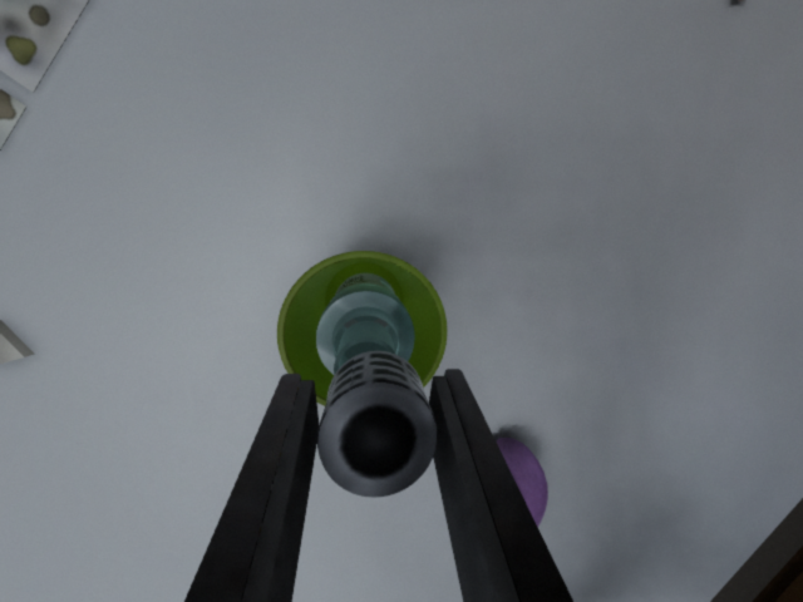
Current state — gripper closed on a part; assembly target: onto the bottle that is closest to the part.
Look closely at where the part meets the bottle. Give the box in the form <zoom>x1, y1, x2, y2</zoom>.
<zoom>300, 270, 510, 480</zoom>
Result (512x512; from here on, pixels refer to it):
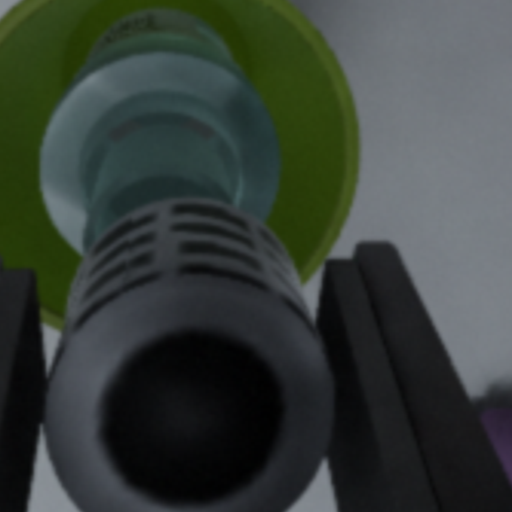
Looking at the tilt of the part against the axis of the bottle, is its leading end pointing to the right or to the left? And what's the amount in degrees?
right, 1°
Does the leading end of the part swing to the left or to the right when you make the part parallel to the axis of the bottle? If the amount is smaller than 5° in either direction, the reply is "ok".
ok
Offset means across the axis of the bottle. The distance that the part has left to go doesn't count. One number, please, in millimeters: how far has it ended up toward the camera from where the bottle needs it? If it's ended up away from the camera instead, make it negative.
-6 mm
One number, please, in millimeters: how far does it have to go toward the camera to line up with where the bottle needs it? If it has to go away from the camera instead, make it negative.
+6 mm
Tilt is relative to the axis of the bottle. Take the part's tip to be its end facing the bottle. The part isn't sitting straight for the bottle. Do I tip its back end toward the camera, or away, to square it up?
Away
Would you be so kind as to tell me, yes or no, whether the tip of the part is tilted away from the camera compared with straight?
Yes
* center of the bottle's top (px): (163, 240)
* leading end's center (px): (187, 311)
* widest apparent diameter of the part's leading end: 235 px
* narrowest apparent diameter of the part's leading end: 222 px
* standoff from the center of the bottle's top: 7 mm
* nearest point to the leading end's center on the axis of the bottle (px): (164, 266)
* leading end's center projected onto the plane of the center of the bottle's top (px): (184, 282)
